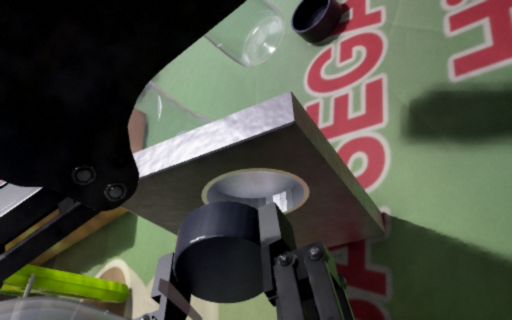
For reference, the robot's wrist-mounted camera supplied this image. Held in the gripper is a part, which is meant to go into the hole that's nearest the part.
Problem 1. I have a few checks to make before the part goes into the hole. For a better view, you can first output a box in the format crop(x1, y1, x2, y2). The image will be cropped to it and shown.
crop(40, 10, 350, 320)
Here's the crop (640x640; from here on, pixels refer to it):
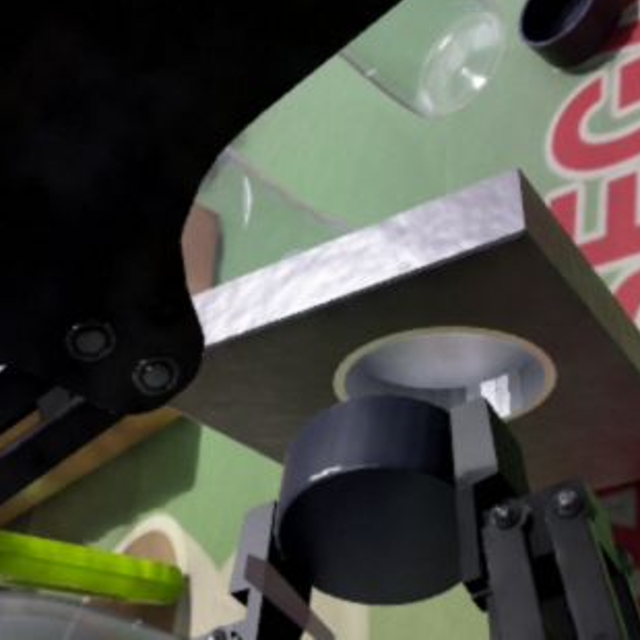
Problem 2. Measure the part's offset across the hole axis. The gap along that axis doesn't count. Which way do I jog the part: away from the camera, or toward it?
away
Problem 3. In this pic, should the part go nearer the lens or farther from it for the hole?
Farther
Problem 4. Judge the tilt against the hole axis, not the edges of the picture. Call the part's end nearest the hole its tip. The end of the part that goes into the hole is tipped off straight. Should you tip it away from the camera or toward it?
toward
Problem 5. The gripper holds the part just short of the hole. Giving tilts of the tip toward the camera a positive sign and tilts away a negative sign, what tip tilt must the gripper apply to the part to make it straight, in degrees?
+22°
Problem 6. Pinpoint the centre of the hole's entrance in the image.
(445, 384)
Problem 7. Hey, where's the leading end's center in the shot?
(386, 471)
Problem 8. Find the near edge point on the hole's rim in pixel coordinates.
(446, 332)
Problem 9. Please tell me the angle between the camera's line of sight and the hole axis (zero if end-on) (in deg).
62°
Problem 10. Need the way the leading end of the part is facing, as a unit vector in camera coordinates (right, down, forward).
[-0.02, -0.57, 0.82]
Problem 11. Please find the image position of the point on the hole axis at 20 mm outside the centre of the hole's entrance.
(448, 467)
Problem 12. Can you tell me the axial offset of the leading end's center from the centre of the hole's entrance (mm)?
24.7 mm
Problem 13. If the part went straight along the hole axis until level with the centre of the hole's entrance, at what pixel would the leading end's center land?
(386, 363)
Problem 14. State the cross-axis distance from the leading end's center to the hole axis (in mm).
16.6 mm
